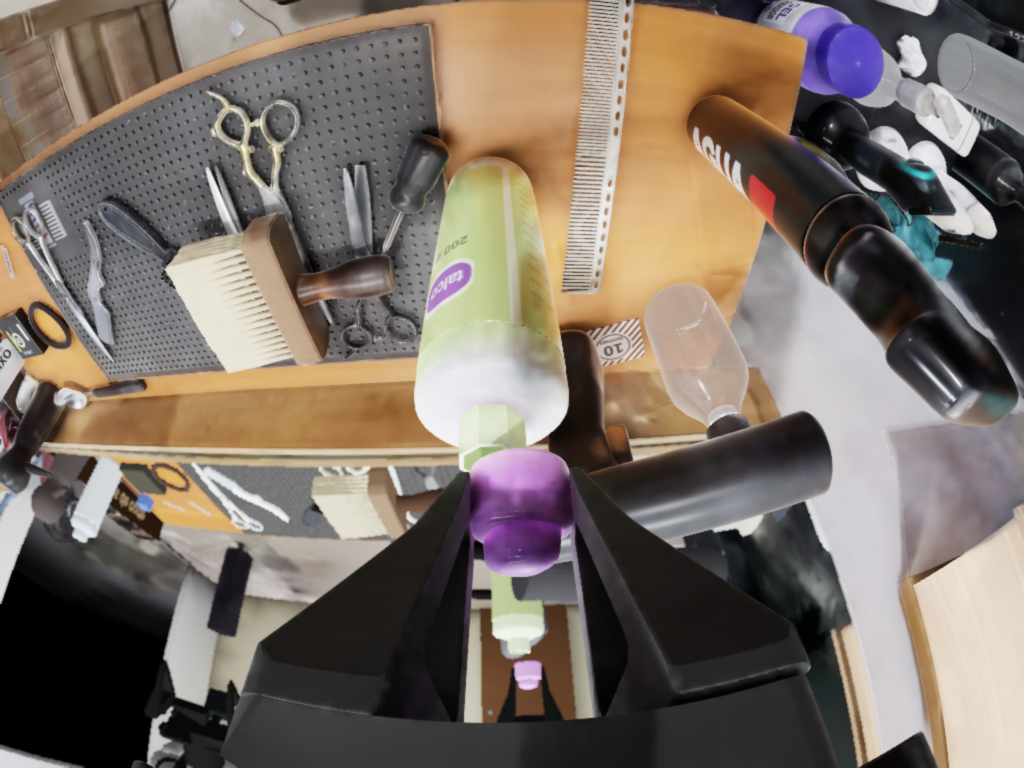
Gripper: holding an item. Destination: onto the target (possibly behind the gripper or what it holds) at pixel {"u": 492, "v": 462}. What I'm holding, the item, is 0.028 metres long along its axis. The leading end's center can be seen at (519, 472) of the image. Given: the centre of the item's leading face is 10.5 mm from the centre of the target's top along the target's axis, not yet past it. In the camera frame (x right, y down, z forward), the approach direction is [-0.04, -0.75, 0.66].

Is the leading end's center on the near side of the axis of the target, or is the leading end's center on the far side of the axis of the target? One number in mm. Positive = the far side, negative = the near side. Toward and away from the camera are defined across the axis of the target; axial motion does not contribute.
-11.5
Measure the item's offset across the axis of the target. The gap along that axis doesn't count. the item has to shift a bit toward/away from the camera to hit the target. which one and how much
away, 11.5 mm
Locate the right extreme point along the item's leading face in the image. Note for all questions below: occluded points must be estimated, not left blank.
(568, 470)
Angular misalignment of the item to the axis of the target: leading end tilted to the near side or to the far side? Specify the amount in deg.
Near side, 1°
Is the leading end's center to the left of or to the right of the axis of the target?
Right
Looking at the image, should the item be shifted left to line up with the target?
Yes
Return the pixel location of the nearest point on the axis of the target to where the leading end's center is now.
(493, 492)
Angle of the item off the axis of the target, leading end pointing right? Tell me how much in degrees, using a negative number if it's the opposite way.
0
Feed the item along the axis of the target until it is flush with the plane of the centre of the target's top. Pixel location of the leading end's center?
(517, 441)
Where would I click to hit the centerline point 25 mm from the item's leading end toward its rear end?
(523, 558)
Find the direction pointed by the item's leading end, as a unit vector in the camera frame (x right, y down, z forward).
[-0.04, -0.76, 0.65]
